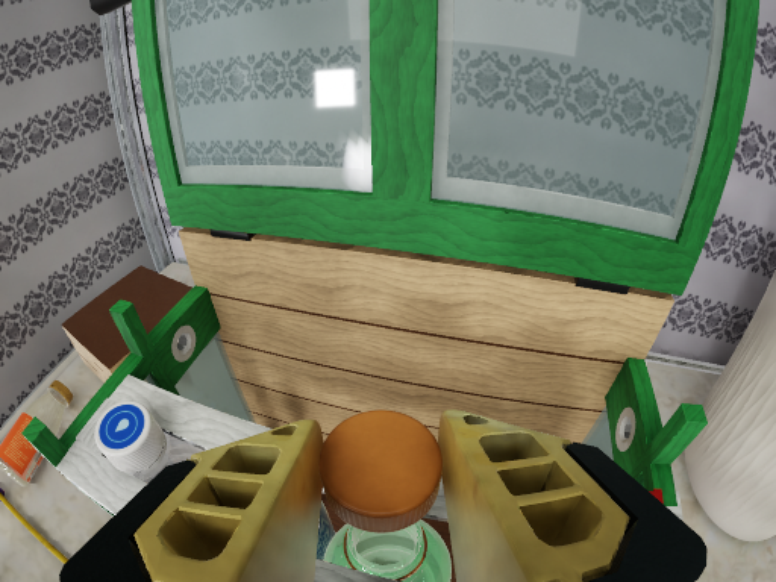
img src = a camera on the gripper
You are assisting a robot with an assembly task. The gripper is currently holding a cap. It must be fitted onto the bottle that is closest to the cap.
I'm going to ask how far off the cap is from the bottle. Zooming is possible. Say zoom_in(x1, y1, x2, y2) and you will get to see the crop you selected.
zoom_in(270, 382, 470, 582)
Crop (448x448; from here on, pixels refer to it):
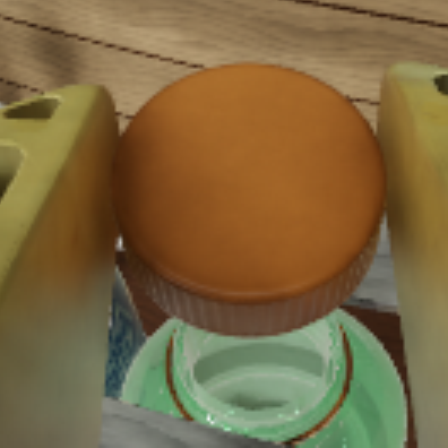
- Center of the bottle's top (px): (257, 342)
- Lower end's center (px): (250, 218)
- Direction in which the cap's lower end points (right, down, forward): [0.00, 0.79, 0.62]
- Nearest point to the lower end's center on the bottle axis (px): (254, 254)
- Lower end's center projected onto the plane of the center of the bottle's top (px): (253, 314)
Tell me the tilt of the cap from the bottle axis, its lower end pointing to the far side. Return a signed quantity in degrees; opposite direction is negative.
1
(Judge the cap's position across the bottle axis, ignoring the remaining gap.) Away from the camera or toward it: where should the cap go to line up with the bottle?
Toward it
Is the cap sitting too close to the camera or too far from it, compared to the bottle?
Too far
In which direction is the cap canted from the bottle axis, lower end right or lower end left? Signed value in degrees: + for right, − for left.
0
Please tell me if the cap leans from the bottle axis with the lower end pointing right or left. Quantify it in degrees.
0 degrees
